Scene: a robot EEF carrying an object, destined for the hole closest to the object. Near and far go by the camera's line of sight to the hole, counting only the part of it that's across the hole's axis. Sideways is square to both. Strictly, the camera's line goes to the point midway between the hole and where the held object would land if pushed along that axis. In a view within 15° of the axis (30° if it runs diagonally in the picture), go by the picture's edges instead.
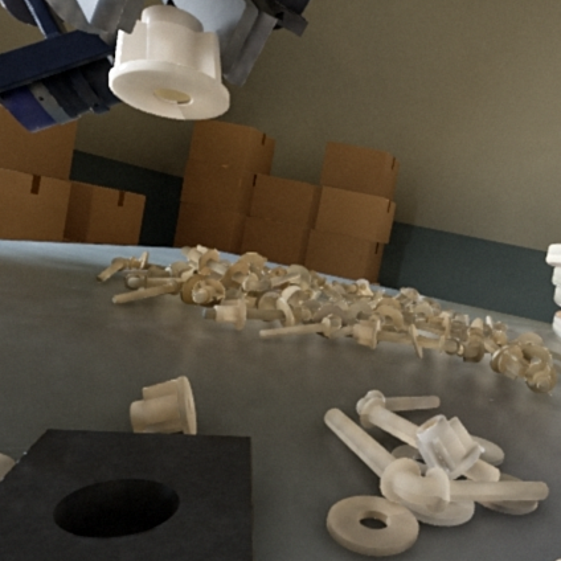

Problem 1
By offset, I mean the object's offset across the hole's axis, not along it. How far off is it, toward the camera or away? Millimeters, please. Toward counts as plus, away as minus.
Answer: -6.9 mm

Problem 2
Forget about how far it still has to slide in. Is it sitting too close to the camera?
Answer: No

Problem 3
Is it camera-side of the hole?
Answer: No.

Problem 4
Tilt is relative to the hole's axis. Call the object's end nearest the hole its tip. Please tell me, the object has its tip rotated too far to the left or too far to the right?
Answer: Too far to the right.

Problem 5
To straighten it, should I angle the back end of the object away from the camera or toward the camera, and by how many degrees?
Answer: Toward the camera, 15 degrees

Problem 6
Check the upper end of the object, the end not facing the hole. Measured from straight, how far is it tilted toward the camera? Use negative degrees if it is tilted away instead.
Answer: -15°

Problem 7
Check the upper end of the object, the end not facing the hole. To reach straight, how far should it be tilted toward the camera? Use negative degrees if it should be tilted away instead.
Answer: 15°

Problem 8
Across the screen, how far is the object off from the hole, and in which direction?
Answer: 3.1 mm to the left

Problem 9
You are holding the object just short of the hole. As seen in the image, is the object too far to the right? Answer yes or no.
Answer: No

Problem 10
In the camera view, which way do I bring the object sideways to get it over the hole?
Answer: To the right
